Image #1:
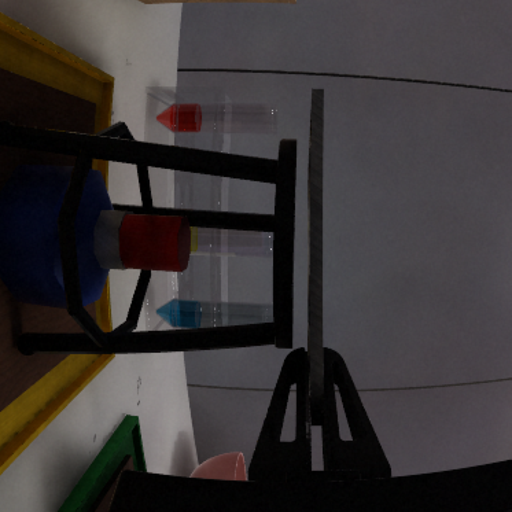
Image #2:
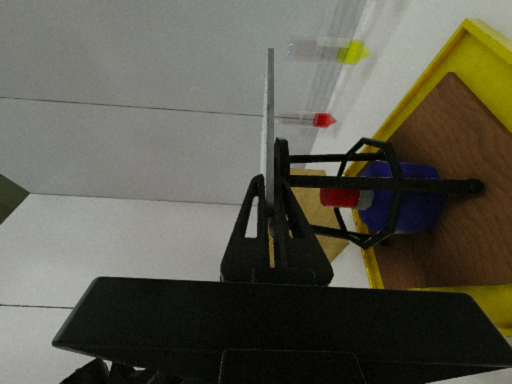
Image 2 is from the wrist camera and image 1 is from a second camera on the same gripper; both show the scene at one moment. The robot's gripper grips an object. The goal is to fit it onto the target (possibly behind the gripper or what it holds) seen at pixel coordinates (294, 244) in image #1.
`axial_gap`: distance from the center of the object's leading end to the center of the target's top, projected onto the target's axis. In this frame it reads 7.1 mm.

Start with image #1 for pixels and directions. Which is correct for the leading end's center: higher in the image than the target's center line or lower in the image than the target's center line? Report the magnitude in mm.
7.5 mm lower

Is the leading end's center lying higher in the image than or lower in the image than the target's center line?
Lower

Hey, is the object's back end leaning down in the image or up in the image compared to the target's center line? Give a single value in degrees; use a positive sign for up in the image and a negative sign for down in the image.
1

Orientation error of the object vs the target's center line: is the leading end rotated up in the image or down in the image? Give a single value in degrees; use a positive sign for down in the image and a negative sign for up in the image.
1

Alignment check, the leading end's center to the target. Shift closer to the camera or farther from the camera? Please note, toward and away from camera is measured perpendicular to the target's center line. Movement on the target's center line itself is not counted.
Closer

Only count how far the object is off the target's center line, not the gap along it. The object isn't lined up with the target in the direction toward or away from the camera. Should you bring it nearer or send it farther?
Nearer

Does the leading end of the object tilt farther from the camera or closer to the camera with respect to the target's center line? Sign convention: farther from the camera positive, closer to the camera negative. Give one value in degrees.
1

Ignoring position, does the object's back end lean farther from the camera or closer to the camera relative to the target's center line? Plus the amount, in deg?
1° closer
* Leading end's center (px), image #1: (308,260)
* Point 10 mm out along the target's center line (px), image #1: (316,244)
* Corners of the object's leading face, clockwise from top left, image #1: (311,88), (311,426), (307,361), (308,166)
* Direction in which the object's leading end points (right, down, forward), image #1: [-1.00, -0.01, -0.09]
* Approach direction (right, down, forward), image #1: [-0.99, -0.03, -0.11]
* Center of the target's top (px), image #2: (272,187)
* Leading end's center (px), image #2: (266,163)
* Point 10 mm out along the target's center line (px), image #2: (262,187)
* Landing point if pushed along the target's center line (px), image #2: (274,163)
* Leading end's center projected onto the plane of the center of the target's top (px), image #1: (293,259)
